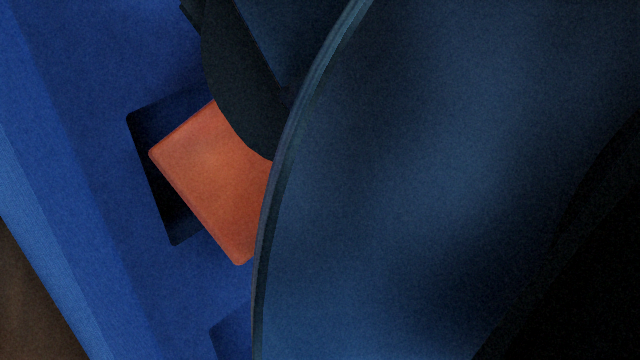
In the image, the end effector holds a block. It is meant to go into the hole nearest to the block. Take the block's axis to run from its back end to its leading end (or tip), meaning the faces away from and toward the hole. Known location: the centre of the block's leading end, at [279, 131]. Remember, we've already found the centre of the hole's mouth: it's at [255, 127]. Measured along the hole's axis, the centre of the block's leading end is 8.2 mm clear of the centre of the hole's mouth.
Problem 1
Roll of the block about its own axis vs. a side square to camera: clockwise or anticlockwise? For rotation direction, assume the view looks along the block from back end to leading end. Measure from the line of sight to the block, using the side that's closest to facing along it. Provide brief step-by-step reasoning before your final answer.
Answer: Across its leading end, its midline runs from [238, 78] to [317, 182]
Square to the camera, that would run from [250, 71] to [308, 189]
So it's rolled about 14° anticlockwise
Final answer: Anticlockwise
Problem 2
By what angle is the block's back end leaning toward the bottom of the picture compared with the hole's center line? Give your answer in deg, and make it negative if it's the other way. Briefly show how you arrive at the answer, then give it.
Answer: Leading end at [279, 131]
10 mm back along its center line: [304, 119]
If it were straight, that would be at [310, 136]
The difference has a component of 15.9 px toward the top of the picture
At about 4.76 px/mm, that's 15.9 / 4.76 = 3.3 mm
Its back end leans asin(3.3 / 10) = 19° that way, so its leading end points toward the bottom of the picture
Final answer: -19
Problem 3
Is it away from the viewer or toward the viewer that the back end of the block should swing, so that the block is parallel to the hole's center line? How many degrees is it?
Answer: 11 degrees away
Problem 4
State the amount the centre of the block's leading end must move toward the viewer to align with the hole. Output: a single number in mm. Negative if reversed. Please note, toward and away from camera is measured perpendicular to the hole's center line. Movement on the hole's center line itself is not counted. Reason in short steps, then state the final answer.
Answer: Leading end at [279, 131], hole at [255, 127]
Gap along the axis ≈ 8.2 mm
Pushed straight in, it lands at [256, 127]
Its miss has a component of 1.2 px away from the viewer
Scale that way ≈ 3.37 px/mm
Offset = 1.2 / 3.37 = 0.4 mm
Final answer: 0.4
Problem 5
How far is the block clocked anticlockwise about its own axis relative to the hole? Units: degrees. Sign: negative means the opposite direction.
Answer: 10
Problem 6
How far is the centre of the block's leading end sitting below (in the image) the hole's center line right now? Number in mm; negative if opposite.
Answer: 0.1
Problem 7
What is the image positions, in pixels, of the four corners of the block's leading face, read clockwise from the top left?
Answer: [142, 154], [315, 17], [383, 113], [236, 267]
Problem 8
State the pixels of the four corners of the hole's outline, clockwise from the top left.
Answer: [121, 116], [326, 22], [351, 134], [173, 247]
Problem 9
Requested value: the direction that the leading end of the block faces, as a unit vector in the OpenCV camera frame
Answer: [-0.57, 0.19, 0.80]
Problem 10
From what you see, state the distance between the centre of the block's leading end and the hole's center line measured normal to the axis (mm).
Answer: 0.3
